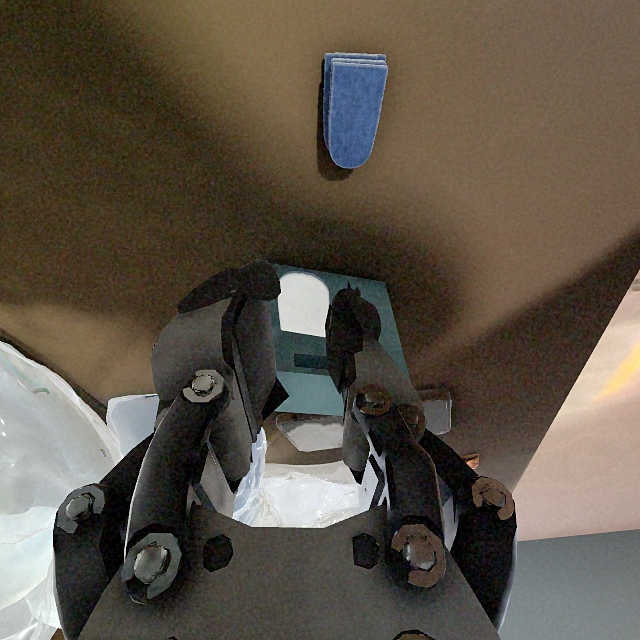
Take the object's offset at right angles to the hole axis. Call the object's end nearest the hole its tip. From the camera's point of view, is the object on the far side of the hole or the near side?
The near side

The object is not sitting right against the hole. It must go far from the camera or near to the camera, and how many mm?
Far from the camera, by 7.7 mm.

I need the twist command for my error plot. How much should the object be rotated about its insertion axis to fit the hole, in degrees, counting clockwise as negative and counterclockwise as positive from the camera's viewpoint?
12°

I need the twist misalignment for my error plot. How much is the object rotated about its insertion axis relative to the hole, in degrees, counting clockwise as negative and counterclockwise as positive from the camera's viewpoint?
-12°

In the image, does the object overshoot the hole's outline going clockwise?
Yes.

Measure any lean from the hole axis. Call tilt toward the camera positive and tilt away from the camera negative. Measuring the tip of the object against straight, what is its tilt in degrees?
-13°

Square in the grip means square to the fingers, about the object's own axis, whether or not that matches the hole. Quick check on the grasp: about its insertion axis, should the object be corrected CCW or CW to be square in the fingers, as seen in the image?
CCW

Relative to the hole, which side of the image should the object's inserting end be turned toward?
Left

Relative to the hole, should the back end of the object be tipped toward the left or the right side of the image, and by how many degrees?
Toward the right side, 10 degrees

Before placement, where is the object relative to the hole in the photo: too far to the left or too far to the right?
It's too far to the left.

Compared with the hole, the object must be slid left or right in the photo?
Right

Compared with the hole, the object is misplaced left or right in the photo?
Left
